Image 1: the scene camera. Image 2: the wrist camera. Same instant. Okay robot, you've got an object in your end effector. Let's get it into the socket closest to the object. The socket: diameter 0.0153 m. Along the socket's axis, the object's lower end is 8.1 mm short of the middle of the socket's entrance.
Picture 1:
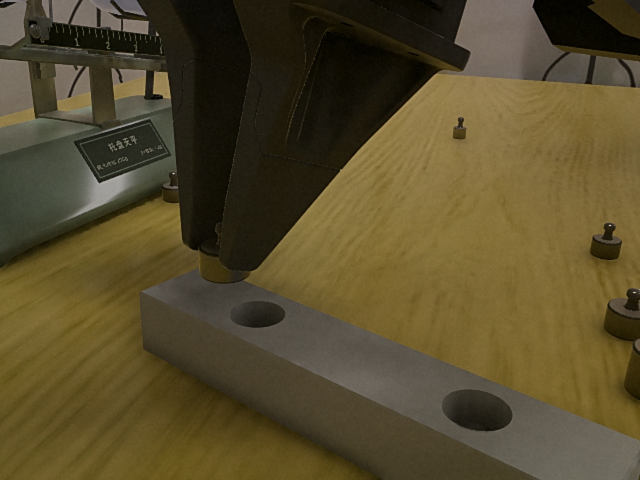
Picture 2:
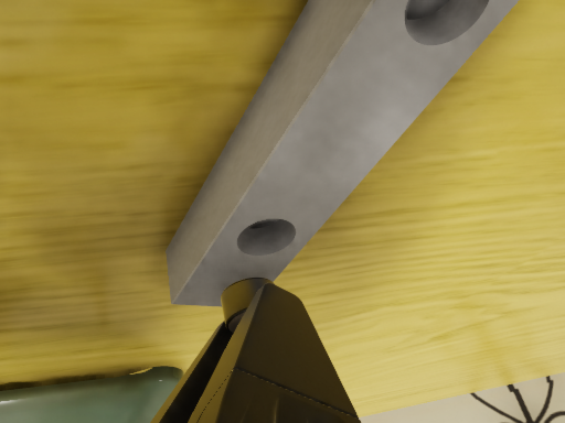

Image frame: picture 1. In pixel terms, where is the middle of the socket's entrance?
x=257, y=313
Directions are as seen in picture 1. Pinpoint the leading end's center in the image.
x=225, y=273
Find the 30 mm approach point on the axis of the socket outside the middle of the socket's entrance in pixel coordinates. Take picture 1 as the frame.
x=257, y=210
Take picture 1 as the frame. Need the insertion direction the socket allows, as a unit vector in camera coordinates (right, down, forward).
[-0.03, 0.93, 0.38]
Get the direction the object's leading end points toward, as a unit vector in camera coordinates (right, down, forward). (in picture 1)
[-0.03, 0.92, 0.39]
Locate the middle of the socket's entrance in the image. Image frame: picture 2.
x=266, y=238
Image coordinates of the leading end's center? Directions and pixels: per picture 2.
x=248, y=291
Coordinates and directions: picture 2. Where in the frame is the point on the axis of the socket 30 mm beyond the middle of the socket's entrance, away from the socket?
x=296, y=348
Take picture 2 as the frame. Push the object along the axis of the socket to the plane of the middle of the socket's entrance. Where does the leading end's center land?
x=242, y=266
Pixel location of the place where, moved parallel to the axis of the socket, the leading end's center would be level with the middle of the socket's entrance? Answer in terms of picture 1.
x=226, y=298
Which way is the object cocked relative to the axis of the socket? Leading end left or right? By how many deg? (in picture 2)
1° left
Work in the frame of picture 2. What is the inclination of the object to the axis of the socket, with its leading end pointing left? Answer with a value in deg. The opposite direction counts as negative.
1
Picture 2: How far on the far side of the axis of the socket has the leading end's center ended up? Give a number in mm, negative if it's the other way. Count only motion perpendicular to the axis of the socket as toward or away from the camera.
10.2
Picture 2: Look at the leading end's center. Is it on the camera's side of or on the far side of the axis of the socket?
Far side
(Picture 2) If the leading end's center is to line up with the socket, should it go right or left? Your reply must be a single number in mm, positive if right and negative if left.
7.8
